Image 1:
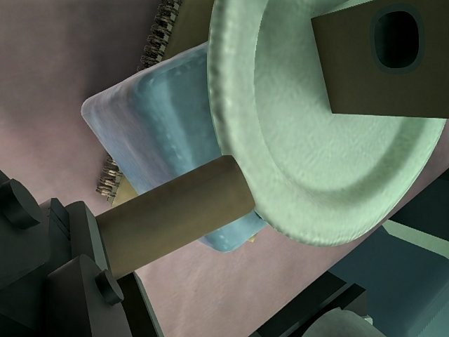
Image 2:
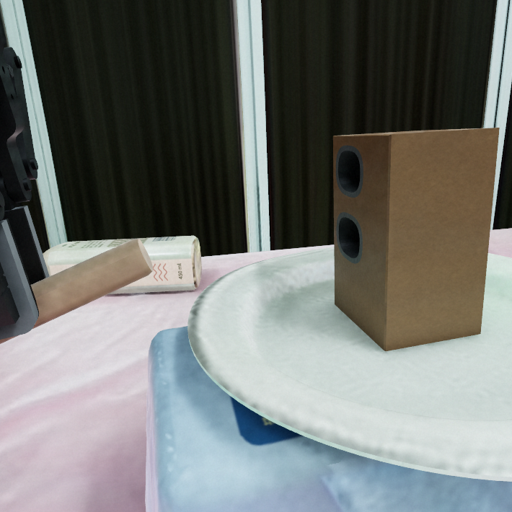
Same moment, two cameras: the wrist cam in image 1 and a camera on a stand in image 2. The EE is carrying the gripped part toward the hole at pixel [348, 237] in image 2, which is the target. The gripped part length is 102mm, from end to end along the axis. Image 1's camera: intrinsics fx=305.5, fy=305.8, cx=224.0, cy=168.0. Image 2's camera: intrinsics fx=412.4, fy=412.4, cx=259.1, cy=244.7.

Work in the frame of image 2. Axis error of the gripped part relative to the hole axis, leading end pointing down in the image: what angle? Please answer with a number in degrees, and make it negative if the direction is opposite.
-18.5

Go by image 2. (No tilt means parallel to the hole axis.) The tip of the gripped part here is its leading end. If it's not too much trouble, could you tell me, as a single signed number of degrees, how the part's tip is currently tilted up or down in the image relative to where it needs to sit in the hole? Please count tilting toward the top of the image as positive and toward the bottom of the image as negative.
+18.5°

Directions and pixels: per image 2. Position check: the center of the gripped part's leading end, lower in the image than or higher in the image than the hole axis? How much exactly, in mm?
Higher, 3 mm

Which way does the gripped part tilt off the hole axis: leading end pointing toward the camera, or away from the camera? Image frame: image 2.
Toward

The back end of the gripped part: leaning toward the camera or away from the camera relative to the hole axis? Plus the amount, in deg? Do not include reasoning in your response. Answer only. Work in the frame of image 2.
Away, 3.9°

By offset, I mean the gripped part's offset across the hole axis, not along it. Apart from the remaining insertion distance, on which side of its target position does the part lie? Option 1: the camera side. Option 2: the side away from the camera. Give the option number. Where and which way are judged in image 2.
1

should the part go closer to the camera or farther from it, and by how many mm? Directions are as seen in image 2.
farther from the camera, 11 mm
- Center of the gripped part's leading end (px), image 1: (243, 180)
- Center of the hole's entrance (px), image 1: (395, 41)
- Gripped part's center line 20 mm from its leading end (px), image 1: (179, 212)
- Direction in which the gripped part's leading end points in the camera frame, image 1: [0.90, -0.43, 0.07]
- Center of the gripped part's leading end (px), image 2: (145, 254)
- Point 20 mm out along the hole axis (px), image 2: (306, 242)
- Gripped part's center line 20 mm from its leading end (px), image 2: (95, 277)
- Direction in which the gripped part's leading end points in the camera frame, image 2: [0.90, -0.42, 0.13]
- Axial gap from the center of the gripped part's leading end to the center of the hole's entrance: 87 mm
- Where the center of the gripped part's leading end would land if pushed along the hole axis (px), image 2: (358, 230)
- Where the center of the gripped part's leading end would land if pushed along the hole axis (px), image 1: (412, 64)
